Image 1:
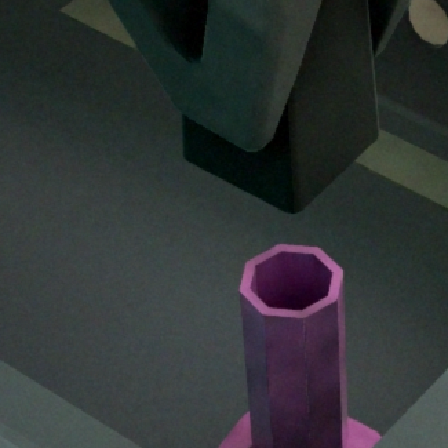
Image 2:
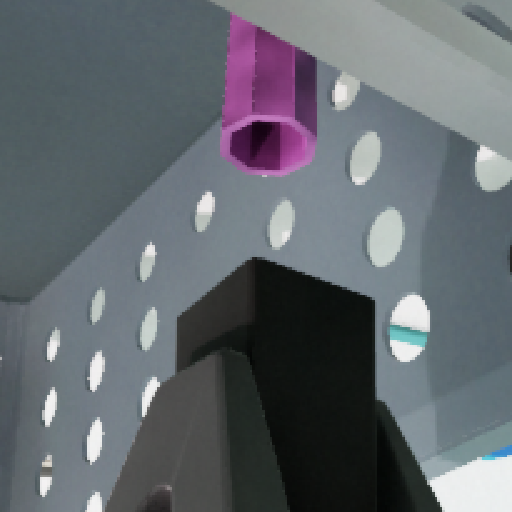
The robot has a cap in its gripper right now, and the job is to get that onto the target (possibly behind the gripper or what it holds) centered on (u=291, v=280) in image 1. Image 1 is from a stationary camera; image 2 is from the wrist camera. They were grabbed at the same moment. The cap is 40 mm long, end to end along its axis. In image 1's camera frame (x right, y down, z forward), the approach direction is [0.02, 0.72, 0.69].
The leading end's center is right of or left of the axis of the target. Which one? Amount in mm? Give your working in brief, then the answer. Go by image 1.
Leading end at (281, 144), target at (291, 280)
Gap along the axis ≈ 27.9 mm
Pushed straight on, it lands at (290, 288)
Its miss has a component of 1.9 px left
Scale that way ≈ 7.0 px/mm
Offset = 1.9 / 7.0 = 0.3 mm
Answer: 0.3 mm left
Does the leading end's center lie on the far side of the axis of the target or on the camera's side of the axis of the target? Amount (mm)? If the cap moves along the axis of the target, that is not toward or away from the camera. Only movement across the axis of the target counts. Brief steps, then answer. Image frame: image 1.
Image 1: leading end at (281, 144), target at (291, 280)
Image 2: leading end at (274, 311), target at (267, 146)
Let g be the gap along the axis, d the offset away from image 1's camera, and s the offset to the right in image 1
s ≈ -0.3 mm
In image 1 it looks 18.2 mm out along the axis: 0.69 g + 0.72 d = 18.2
In image 2 it looks 1.7 mm across the axis (right is positive): -0.99 d - 0.13 s = 1.7
Solving: g = 28.1 mm, d = -1.7 mm
Answer: 1.7 mm to the camera's side
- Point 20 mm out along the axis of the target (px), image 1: (285, 179)
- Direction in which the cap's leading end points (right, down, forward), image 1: [0.02, 0.71, 0.70]
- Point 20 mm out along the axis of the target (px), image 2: (264, 259)
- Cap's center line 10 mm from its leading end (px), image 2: (274, 382)
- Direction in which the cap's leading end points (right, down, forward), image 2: [-0.04, -0.76, 0.64]
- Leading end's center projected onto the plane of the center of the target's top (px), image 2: (278, 147)
